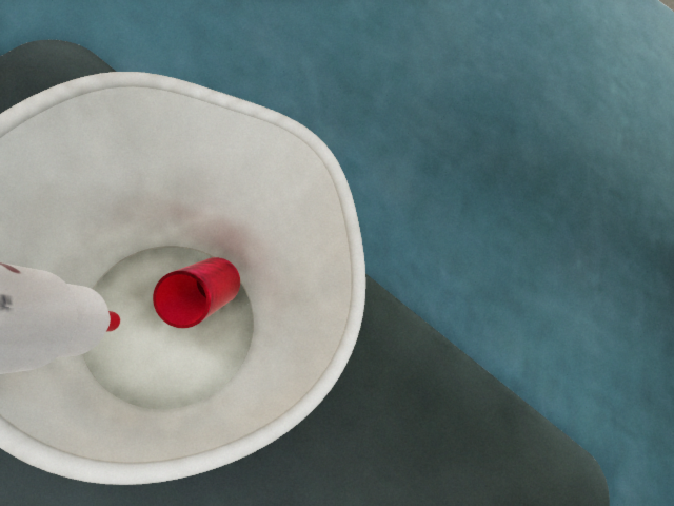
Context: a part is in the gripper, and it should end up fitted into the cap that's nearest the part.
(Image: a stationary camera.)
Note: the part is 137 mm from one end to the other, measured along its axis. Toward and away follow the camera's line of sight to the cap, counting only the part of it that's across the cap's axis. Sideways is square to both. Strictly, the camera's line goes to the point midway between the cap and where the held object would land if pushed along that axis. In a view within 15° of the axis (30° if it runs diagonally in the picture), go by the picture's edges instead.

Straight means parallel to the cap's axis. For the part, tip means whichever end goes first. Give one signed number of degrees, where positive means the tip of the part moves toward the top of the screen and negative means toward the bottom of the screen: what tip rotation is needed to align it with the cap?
13
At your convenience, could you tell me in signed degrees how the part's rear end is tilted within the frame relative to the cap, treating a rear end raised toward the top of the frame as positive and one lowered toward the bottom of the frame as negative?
+13°
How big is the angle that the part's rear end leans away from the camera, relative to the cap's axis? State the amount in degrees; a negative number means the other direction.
-8
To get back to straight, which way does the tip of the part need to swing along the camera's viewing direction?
Toward the camera
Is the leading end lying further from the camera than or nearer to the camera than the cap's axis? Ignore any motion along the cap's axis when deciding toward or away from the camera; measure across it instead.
Further
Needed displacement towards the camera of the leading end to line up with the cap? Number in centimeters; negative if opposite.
+0.1
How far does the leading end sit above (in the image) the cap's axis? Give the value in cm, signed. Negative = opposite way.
+0.2
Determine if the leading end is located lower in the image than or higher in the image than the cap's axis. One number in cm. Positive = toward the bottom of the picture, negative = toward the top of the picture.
-0.2
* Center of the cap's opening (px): (181, 299)
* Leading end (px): (113, 321)
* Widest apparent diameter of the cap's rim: 52 px
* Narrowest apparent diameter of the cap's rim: 49 px
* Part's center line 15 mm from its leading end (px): (66, 320)
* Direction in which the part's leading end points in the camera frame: [0.02, 0.17, 0.99]
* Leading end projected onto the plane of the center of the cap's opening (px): (173, 293)
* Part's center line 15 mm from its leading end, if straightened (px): (64, 344)
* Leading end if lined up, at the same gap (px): (123, 330)
